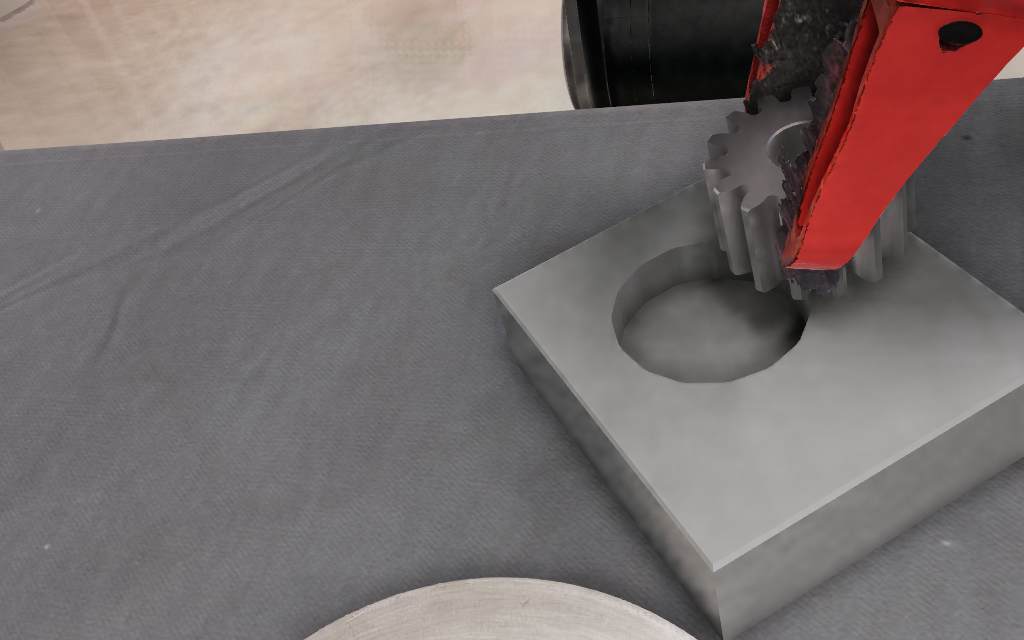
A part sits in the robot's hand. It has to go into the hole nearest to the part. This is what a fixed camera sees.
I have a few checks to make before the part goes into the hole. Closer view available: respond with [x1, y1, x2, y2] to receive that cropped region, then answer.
[410, 0, 1000, 590]
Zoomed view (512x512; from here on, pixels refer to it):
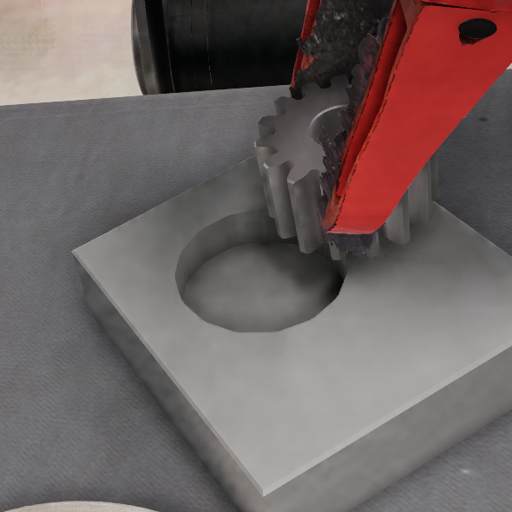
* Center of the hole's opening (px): [259, 267]
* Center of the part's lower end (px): [351, 200]
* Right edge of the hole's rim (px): [347, 262]
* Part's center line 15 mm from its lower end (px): [346, 157]
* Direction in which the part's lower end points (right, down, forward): [0.30, 0.64, 0.71]
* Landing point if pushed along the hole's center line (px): [351, 214]
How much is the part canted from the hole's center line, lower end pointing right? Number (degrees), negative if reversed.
5
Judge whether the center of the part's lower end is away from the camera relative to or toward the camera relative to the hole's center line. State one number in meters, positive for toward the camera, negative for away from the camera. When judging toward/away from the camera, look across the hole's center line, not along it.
-0.0172
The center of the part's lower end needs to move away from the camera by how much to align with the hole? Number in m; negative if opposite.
-0.0172
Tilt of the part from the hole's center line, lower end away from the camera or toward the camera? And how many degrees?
Away, 2 deg
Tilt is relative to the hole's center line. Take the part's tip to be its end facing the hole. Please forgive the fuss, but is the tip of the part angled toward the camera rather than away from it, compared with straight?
No
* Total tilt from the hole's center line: 5 deg
